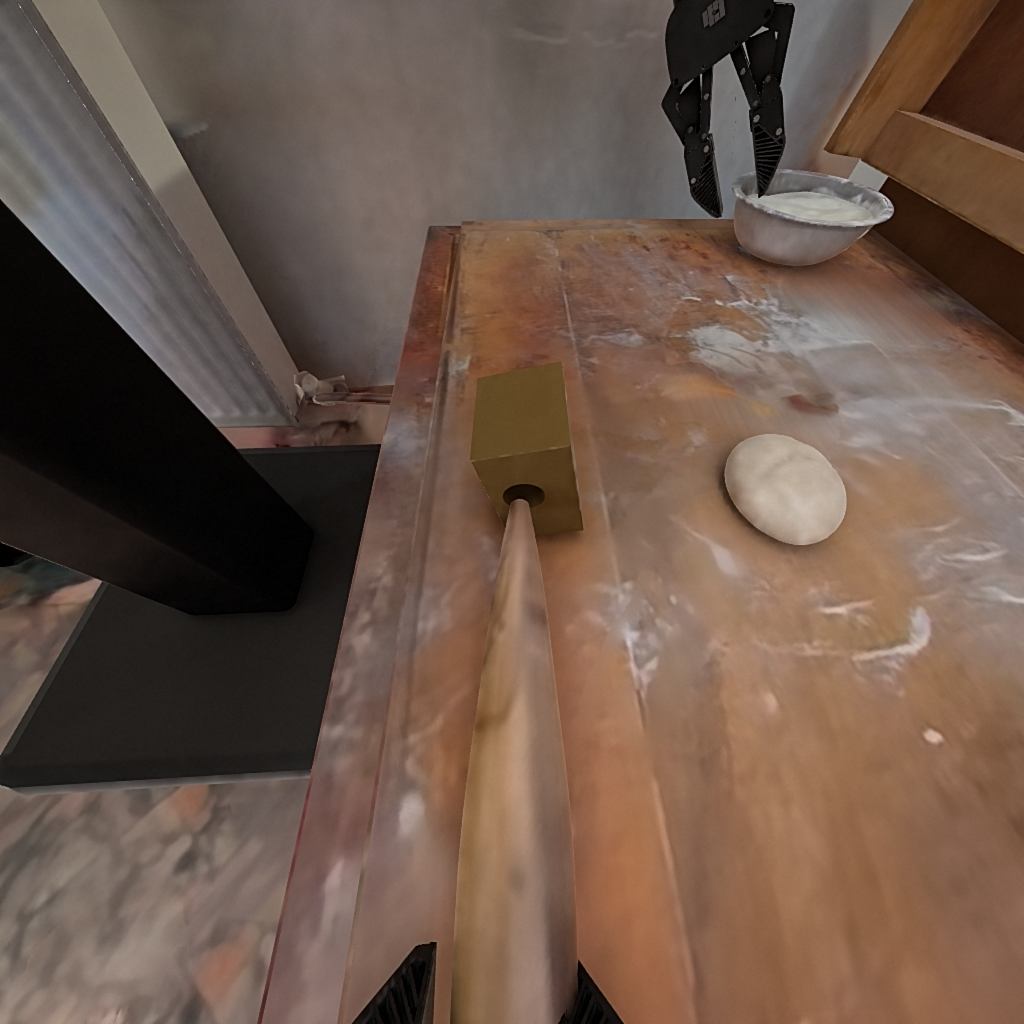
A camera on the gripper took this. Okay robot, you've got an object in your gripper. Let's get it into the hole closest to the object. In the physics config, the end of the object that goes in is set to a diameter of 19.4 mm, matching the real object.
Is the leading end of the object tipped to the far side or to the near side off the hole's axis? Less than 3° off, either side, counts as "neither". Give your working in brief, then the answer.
Leading end at (519, 501)
50 mm back along its center line: (518, 605)
If it were straight, that would be at (520, 605)
The difference has a component of 0.2 px to the near side
At about 0.79 px/mm, that's 0.2 / 0.79 = 0.3 mm
Its back end leans asin(0.3 / 50) = 0° that way
Final answer: neither
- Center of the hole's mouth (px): (523, 496)
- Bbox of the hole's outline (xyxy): [502, 483, 545, 508]
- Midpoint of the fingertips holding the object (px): (514, 988)
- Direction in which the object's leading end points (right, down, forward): [0.02, -0.84, 0.54]
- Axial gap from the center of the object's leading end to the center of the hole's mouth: 4.0 mm
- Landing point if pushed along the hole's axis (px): (519, 494)
